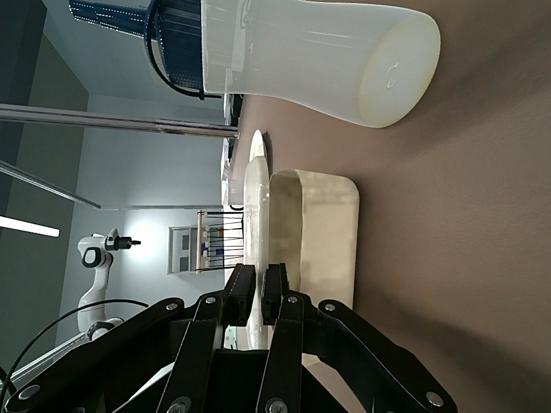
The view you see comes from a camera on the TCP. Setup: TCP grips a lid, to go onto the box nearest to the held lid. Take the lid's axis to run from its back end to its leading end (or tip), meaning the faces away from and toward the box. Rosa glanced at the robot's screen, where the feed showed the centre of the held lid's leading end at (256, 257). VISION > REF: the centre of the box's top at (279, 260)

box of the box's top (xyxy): [265, 168, 303, 370]
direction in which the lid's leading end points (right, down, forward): [0.97, 0.00, 0.24]
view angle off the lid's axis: 81.6°
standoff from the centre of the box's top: 26.8 mm
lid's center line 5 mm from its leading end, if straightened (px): (251, 258)
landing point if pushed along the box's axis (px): (280, 255)

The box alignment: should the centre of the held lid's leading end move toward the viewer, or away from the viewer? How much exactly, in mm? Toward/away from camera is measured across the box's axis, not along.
Hard to tell from this view: probably between 0.0 mm and 15.0 mm away. A closer look or another angle would help.

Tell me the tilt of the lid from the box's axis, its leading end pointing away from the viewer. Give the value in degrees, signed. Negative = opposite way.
-2.9

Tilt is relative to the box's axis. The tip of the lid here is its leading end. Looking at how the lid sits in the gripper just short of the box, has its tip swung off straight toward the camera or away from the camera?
Its tip has swung 2.9° toward the camera.

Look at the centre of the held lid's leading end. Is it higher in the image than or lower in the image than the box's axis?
higher

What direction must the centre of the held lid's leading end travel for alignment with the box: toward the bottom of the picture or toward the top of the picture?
down

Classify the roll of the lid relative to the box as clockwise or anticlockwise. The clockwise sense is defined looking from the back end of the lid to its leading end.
anticlockwise

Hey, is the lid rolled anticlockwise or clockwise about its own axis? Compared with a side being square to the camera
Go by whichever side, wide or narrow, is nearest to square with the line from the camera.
clockwise

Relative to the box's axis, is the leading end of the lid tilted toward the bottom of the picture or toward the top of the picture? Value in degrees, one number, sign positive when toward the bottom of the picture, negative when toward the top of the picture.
0.8
